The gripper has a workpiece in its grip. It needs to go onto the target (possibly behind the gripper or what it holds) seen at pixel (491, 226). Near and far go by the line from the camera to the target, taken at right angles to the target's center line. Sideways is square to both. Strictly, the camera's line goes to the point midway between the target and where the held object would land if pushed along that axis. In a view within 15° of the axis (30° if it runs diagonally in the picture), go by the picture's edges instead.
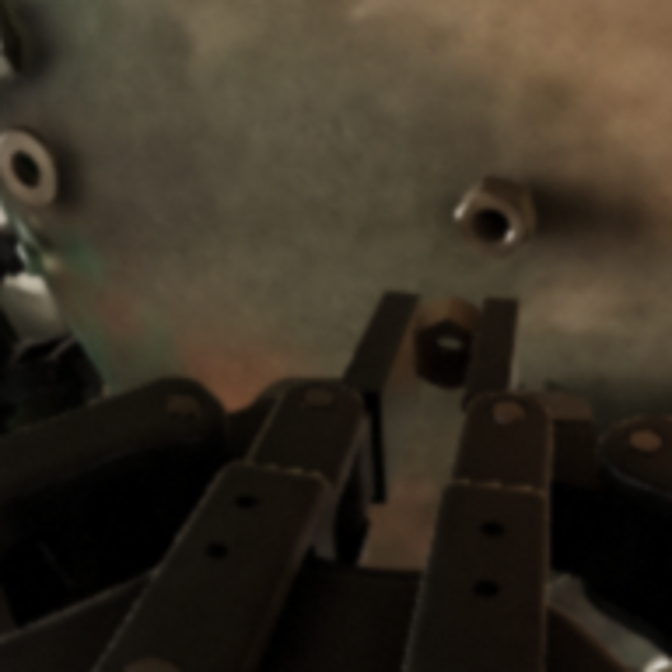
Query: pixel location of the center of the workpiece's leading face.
[453, 330]
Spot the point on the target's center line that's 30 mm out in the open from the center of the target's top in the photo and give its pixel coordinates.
[452, 307]
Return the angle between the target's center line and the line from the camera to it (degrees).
32°
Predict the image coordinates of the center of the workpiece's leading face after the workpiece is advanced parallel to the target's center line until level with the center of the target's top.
[486, 259]
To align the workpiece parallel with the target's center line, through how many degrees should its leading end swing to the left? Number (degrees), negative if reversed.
-7
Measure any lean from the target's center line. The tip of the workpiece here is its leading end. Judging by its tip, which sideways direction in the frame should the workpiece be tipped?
Right
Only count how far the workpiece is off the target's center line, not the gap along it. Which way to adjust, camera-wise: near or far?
Near.
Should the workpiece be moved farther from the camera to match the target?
No
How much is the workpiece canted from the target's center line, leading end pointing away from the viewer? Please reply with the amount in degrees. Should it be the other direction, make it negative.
4
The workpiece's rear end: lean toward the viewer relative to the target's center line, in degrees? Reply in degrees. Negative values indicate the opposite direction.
4
